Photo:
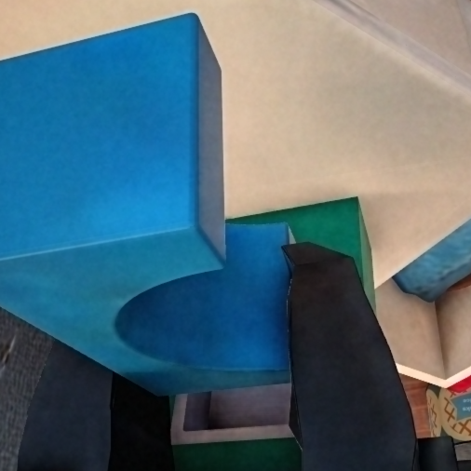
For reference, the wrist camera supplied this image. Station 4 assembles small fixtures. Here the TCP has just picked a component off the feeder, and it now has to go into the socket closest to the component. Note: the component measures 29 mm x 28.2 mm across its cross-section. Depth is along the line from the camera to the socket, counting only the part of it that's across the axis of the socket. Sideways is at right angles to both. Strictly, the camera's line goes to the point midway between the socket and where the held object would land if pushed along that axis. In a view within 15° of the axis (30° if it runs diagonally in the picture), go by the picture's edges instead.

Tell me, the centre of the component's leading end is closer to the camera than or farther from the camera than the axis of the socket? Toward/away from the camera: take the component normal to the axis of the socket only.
Closer
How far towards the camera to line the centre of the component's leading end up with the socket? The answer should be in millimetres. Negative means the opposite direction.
-2.9
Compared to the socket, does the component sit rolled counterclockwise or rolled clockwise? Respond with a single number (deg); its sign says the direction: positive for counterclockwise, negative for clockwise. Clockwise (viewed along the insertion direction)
2
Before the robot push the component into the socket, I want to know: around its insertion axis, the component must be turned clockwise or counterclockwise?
Clockwise
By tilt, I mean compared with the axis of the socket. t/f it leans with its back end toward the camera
true
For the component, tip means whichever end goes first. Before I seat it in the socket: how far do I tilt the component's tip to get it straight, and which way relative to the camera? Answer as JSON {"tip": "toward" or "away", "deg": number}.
{"tip": "toward", "deg": 13}
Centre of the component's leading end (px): [228, 318]
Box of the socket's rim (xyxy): [182, 304, 317, 431]
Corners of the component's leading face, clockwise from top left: [160, 263], [296, 242], [307, 382], [156, 397]
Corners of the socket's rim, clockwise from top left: [197, 319], [316, 304], [317, 422], [182, 431]
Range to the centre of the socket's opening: 13.8 cm
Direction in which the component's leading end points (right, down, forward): [0.27, 0.41, 0.87]
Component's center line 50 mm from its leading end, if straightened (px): [104, 116]
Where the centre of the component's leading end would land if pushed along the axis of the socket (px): [261, 372]
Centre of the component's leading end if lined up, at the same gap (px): [217, 311]
